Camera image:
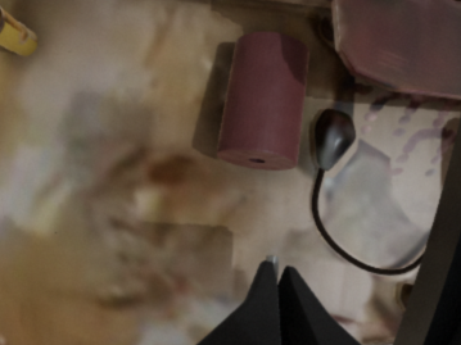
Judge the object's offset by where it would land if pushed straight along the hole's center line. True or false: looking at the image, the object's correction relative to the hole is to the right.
False
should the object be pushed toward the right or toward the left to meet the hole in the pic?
toward the left
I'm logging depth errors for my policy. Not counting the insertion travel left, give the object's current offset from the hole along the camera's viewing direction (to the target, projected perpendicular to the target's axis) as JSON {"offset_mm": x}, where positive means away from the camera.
{"offset_mm": -8}
